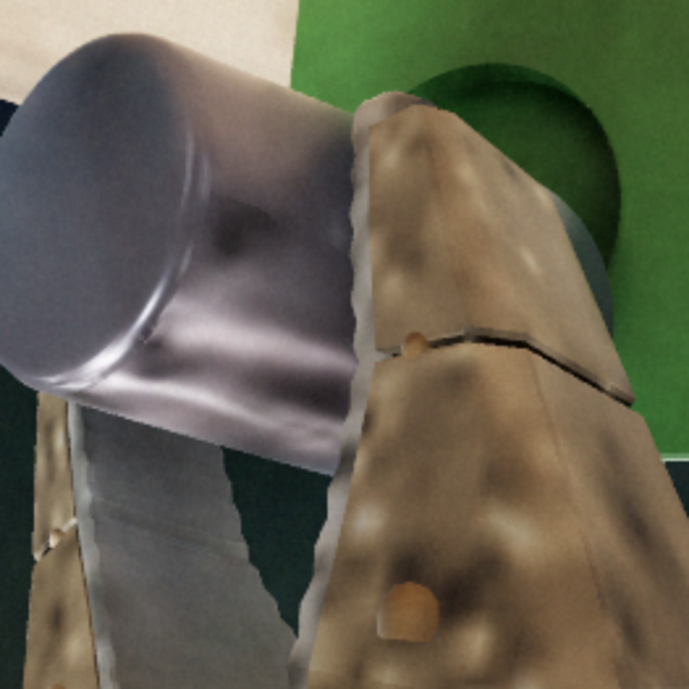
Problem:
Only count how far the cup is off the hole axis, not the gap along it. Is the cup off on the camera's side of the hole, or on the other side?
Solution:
the camera's side
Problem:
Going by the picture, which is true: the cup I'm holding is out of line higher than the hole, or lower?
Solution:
lower
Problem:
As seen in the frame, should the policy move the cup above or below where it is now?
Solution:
Above
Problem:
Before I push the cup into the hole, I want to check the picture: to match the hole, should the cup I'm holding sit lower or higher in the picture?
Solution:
higher
